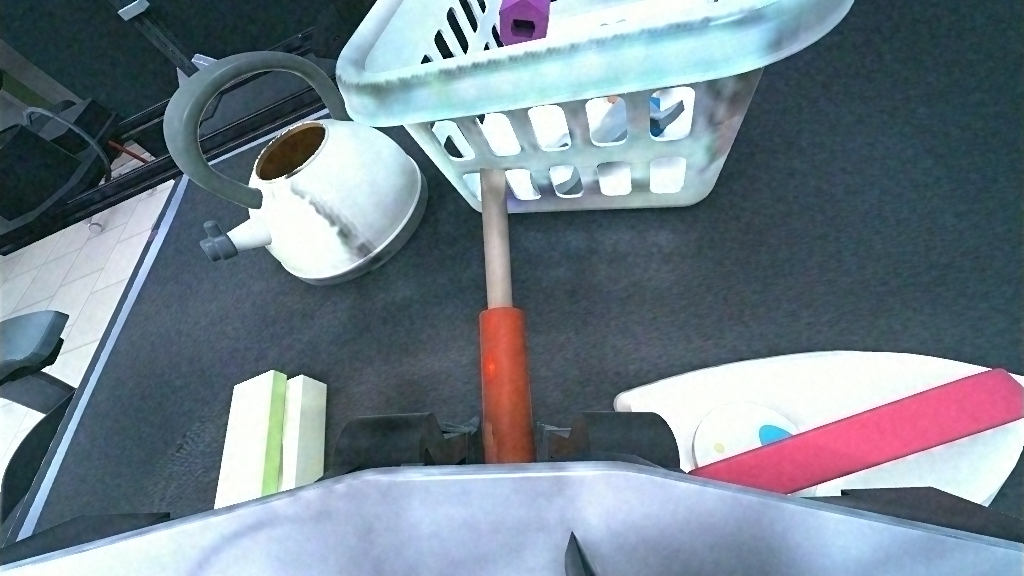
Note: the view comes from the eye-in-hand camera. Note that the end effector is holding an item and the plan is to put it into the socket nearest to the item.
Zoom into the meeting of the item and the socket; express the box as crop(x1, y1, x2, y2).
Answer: crop(300, 0, 690, 390)
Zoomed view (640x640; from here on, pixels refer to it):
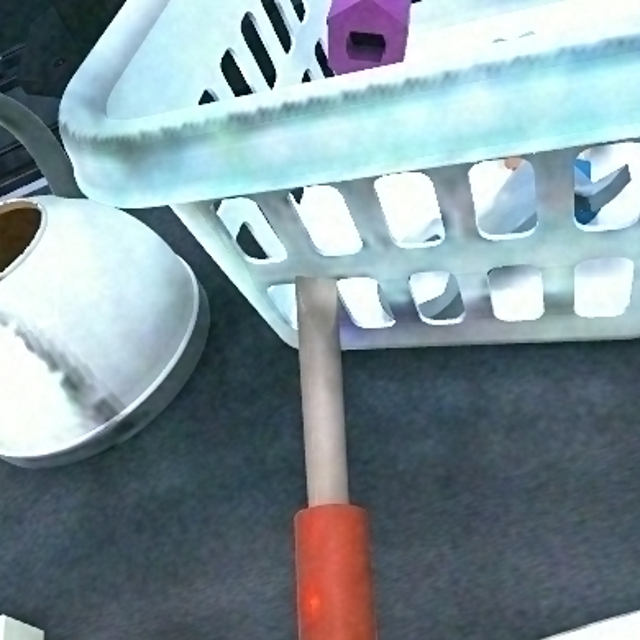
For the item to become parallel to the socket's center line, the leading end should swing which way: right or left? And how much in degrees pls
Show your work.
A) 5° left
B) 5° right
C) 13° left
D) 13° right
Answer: Leading end at (315, 279)
50 mm back along its center line: (324, 422)
If it were straight, that would be at (287, 409)
The difference has a component of 39.0 px right
At about 3.56 px/mm, that's 39.0 / 3.56 = 11.0 mm
Its rear end leans asin(11.0 / 50) = 13° that way, so its leading end points left
So: D
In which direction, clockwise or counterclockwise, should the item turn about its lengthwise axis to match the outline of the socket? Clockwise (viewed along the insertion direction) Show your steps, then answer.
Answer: Across its leading end, its midline runs from (294, 277) to (336, 281)
Matched to the socket, that would run from (294, 280) to (337, 278)
So it's rolled about 12° clockwise
So: Counterclockwise
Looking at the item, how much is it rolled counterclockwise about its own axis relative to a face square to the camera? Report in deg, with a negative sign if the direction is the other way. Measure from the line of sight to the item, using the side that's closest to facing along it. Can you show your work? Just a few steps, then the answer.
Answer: Across its leading end, its midline runs from (294, 277) to (336, 281)
Square to the camera, that would run from (294, 280) to (337, 278)
So it's rolled about 12° clockwise
So: -12
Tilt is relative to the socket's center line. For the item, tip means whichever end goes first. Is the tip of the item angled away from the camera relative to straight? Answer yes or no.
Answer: no
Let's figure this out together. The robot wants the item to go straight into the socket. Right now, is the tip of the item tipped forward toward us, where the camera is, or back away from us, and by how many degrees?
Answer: Forward toward us, 5 degrees.
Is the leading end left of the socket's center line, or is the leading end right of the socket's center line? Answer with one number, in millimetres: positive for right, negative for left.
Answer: 0.4
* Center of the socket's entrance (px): (365, 47)
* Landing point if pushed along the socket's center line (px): (366, 47)
